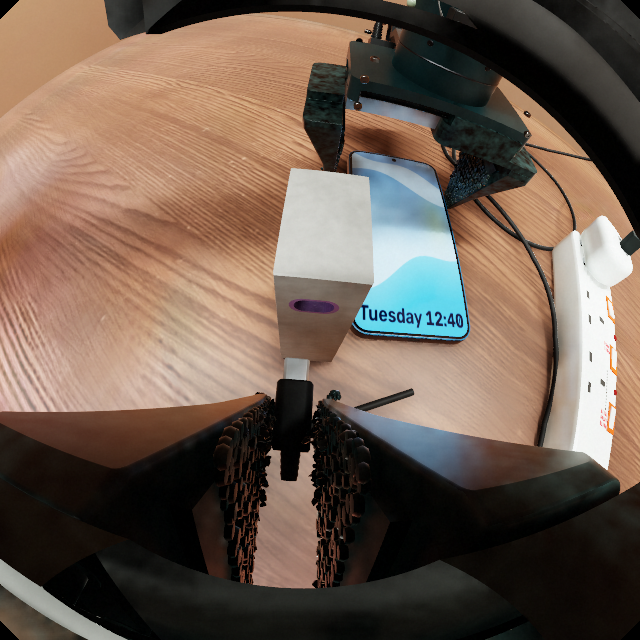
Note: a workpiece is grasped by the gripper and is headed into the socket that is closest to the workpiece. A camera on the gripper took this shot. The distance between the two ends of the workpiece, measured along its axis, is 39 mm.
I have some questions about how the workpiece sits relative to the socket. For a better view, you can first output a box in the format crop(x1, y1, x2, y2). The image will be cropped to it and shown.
crop(190, 250, 420, 480)
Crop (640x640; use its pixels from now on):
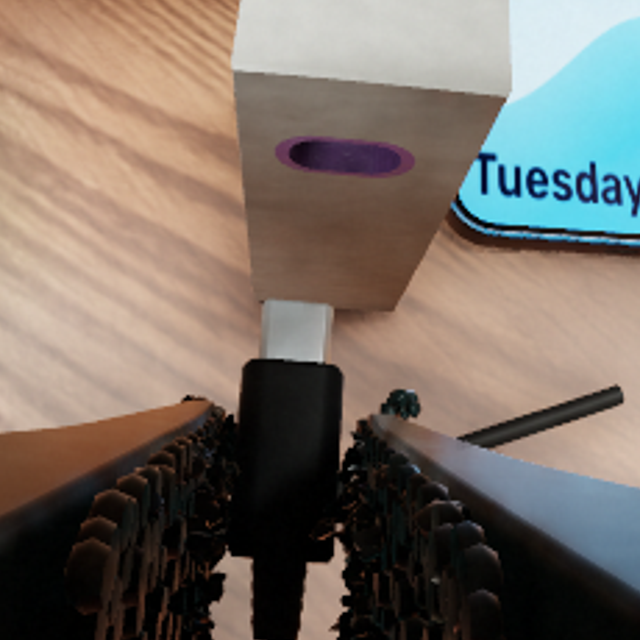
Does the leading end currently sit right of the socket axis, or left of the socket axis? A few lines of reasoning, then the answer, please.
Leading end at (298, 304), socket at (344, 157)
Gap along the axis ≈ 15.3 mm
Pushed straight in, it lands at (308, 184)
Its miss has a component of 34.0 px left
Scale that way ≈ 8.39 px/mm
Offset = 34.0 / 8.39 = 4.1 mm
Answer: left
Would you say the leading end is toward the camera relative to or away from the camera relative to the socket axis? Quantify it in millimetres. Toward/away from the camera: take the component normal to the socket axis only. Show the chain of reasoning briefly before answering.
Leading end at (298, 304), socket at (344, 157)
Gap along the axis ≈ 15.3 mm
Pushed straight in, it lands at (308, 184)
Its miss has a component of 29.0 px away from the camera
Scale that way ≈ 3.35 px/mm
Offset = 29.0 / 3.35 = 8.7 mm
Answer: away, 8.7 mm
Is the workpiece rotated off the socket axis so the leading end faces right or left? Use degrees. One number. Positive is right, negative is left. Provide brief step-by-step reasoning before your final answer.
Leading end at (298, 304)
30 mm back along its center line: (280, 561)
If it were straight, that would be at (279, 560)
The difference has a component of 1.6 px right
At about 9.11 px/mm, that's 1.6 / 9.11 = 0.2 mm
Its back end leans asin(0.2 / 30) = 0° that way
Answer: 0
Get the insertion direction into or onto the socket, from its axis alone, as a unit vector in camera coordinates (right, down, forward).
[0.06, -0.92, 0.38]
